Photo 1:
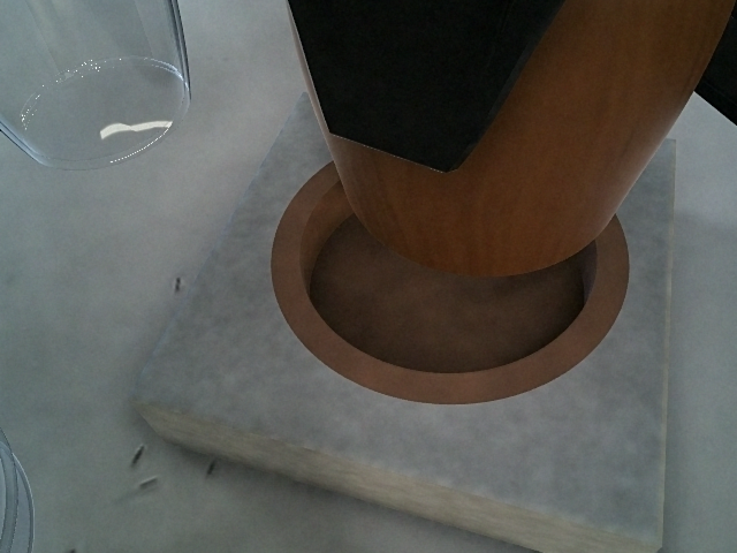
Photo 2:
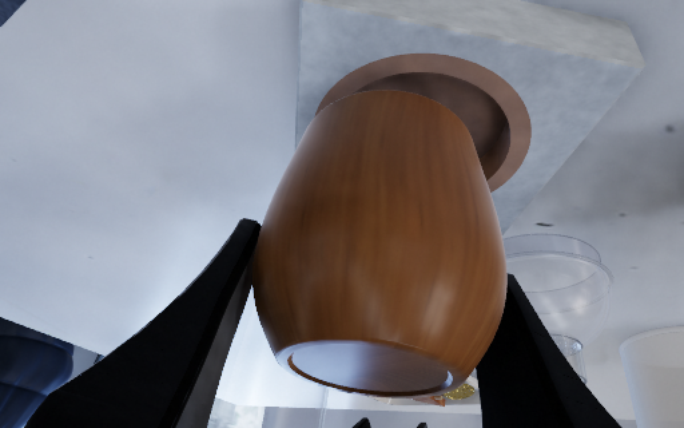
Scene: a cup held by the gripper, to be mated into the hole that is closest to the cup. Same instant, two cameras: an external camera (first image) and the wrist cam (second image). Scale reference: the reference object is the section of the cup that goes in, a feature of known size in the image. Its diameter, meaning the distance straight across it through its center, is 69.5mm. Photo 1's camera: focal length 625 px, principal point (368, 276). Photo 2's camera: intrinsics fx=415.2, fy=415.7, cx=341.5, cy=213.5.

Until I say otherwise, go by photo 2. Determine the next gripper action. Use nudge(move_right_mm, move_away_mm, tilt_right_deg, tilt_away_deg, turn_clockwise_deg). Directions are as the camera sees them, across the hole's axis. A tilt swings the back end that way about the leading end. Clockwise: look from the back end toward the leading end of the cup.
nudge(11.5, 7.4, -2, 1, 0)
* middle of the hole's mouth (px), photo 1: (444, 242)
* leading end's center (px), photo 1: (478, 168)
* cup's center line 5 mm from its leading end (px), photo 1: (480, 153)
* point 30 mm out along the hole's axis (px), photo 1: (446, 151)
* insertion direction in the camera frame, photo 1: [0.08, 0.60, 0.80]
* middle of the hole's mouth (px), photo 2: (416, 147)
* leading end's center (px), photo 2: (385, 159)
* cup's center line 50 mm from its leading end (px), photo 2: (376, 274)
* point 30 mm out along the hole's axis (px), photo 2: (412, 205)
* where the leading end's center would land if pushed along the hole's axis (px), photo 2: (388, 132)
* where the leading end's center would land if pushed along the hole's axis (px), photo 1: (475, 209)
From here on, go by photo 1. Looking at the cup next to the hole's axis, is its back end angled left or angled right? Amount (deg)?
right, 1.0 deg
